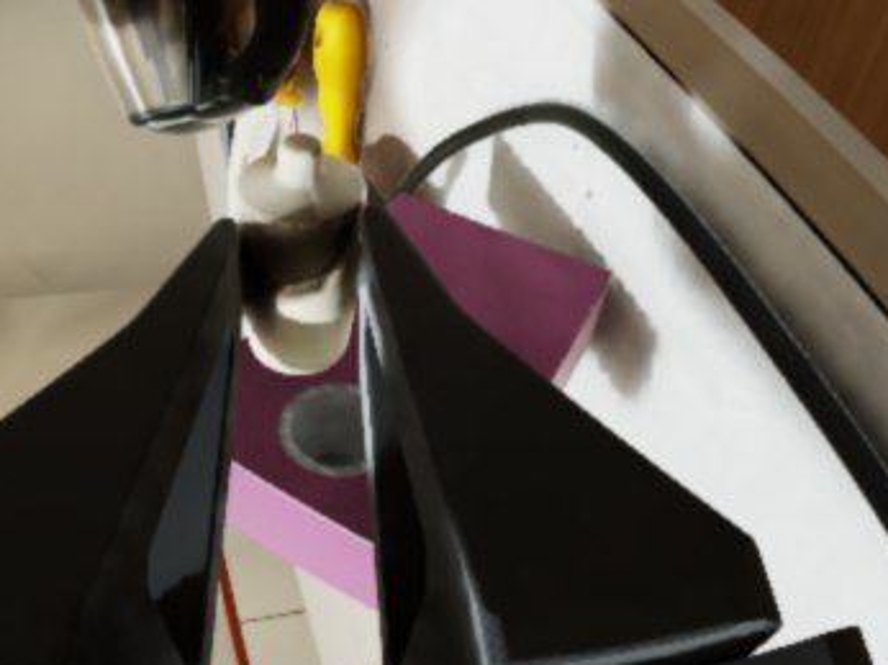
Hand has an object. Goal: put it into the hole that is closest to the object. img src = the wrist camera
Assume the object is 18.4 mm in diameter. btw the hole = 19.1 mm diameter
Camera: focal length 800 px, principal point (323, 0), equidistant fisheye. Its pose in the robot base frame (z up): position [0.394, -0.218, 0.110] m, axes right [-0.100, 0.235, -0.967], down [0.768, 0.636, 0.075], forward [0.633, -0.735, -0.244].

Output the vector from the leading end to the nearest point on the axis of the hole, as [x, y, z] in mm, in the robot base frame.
[1.4, -4.7, -9.7]

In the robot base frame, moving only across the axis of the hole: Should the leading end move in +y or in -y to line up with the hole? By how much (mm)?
-y, 5 mm

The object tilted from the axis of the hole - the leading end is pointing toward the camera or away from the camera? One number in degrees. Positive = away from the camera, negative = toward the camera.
0

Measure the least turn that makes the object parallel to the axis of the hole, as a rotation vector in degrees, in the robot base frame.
[0, 0, 0]

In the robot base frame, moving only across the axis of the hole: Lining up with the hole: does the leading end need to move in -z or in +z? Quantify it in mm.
-z, 10 mm

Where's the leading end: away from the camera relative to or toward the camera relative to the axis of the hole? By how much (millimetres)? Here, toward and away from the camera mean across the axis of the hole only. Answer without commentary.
Toward, 7 mm

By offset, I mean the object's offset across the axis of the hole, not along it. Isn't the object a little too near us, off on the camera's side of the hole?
Yes

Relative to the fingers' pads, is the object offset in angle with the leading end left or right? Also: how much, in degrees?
Left, 1 degree

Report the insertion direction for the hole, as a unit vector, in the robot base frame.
[0.96, 0.29, 0.00]

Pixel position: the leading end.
(298, 341)

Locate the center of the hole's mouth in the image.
(339, 427)

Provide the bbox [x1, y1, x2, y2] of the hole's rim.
[289, 390, 389, 467]

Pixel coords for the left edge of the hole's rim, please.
(289, 425)

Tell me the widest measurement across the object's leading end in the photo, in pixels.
99 px

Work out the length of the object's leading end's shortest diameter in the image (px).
71 px

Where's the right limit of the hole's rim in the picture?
(389, 428)

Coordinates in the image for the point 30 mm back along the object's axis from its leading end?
(300, 195)

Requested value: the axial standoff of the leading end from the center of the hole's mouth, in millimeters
34 mm

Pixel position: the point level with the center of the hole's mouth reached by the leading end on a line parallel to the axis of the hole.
(297, 456)

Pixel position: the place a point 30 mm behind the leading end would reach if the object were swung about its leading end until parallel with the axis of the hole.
(300, 195)
